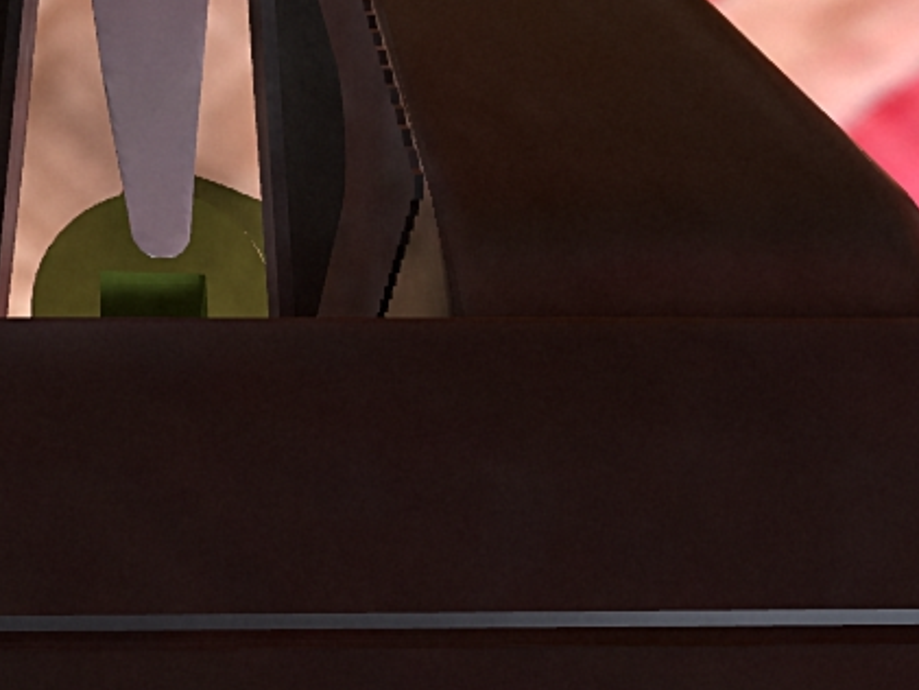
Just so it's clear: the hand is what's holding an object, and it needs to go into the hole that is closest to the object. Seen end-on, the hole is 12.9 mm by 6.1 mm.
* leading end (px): (161, 256)
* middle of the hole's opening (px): (153, 297)
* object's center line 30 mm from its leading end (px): (159, 71)
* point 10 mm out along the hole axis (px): (157, 252)
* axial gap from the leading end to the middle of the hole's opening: 5.9 mm
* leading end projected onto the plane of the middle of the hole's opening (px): (158, 282)
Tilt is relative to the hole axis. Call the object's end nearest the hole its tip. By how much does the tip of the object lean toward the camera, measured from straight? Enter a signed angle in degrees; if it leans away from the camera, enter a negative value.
8°
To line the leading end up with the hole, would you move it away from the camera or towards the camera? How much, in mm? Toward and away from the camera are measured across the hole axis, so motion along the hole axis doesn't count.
towards, 1.9 mm
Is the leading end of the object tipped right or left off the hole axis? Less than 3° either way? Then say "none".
right
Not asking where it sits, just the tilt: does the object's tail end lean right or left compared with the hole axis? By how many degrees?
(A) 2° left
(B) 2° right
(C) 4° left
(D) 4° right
C
